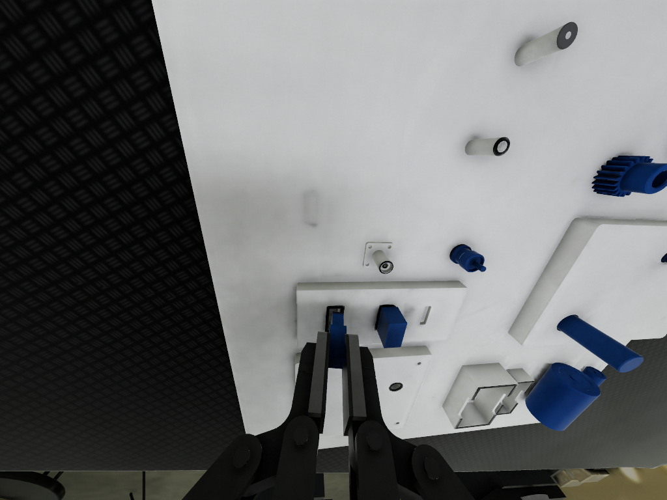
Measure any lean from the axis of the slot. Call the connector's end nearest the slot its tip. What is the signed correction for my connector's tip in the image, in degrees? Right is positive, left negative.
-9°
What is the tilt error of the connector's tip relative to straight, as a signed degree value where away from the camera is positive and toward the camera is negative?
-7°
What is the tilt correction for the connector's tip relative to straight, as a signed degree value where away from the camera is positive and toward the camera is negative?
+7°
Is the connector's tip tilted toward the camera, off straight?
Yes.
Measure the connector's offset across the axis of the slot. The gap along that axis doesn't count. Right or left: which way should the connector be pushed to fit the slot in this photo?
It should be pushed to the left.
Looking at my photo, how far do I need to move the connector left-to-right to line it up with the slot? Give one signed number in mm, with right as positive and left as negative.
-1 mm
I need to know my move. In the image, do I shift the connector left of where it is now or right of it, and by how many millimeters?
Left of it, 1 mm
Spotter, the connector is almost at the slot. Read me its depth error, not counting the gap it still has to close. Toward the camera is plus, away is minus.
+7 mm
